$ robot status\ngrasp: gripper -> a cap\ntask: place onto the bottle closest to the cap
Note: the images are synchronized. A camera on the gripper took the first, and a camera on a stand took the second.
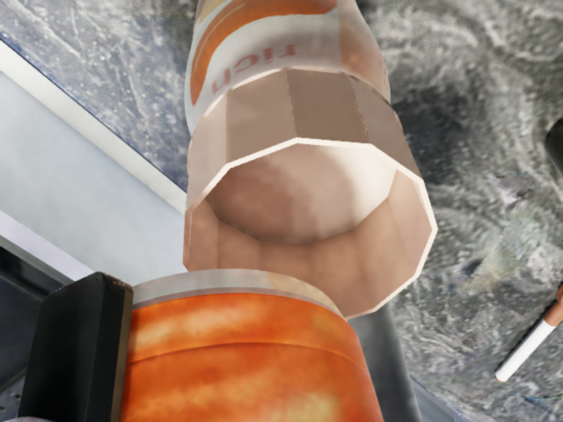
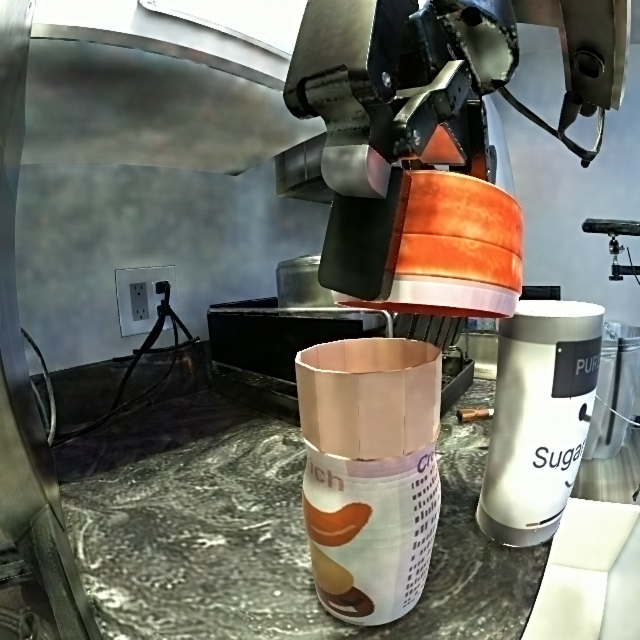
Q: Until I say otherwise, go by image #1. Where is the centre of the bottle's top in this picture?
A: (309, 247)
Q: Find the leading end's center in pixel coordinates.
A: (207, 350)
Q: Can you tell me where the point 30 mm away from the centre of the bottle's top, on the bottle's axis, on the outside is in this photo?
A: (323, 342)
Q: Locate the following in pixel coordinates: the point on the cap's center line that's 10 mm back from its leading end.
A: (211, 389)
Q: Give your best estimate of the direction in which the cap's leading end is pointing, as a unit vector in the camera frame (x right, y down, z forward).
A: [-0.16, -0.74, 0.65]
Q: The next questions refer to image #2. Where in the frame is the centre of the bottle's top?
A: (368, 351)
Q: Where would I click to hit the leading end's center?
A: (423, 310)
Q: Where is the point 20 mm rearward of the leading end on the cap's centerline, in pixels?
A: (426, 256)
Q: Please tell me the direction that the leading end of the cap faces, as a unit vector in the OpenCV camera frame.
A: [-0.08, 1.00, 0.01]
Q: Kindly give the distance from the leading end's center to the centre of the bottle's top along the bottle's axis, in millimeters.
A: 20
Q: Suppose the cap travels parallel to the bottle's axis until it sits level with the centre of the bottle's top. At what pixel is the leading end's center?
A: (423, 362)
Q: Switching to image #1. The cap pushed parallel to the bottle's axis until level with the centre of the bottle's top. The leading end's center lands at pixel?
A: (210, 290)
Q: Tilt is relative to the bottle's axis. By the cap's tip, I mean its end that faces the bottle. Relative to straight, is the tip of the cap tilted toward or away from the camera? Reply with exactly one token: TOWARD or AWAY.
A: TOWARD
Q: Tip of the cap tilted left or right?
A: Left
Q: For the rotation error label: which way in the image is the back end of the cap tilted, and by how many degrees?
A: Right, 6°
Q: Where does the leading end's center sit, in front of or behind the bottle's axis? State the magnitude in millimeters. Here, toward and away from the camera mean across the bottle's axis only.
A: 14 mm behind
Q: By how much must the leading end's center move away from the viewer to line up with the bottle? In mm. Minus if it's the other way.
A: -14
